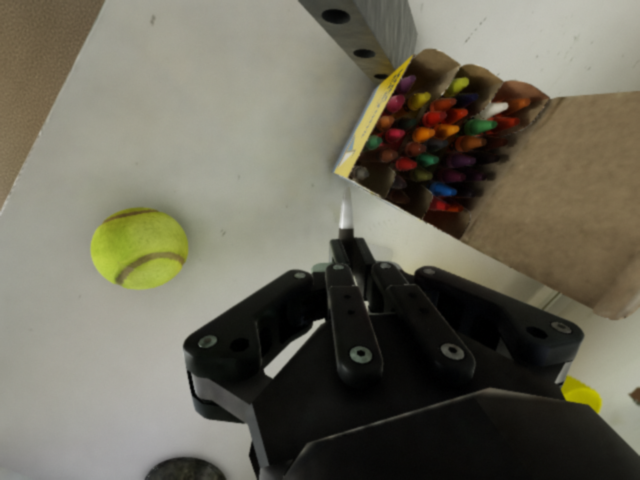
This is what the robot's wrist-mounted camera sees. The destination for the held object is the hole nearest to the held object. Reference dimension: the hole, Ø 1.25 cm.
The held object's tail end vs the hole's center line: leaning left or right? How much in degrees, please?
7° right
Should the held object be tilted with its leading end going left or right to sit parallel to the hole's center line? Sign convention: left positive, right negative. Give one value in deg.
-7
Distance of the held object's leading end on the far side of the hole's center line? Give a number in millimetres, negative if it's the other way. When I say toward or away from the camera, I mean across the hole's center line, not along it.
-5.1
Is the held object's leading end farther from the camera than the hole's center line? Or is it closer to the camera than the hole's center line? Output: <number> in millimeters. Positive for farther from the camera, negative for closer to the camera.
-5.1
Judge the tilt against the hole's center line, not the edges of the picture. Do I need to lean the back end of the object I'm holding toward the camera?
No.
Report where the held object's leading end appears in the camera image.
(347, 187)
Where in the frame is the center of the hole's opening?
(364, 53)
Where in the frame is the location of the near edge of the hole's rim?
(365, 49)
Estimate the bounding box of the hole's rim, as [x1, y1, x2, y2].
[353, 49, 375, 57]
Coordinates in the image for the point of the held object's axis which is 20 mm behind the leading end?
(346, 220)
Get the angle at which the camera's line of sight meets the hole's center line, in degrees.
72
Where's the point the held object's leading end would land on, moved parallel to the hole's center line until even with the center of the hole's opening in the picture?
(364, 50)
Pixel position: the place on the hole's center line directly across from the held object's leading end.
(347, 186)
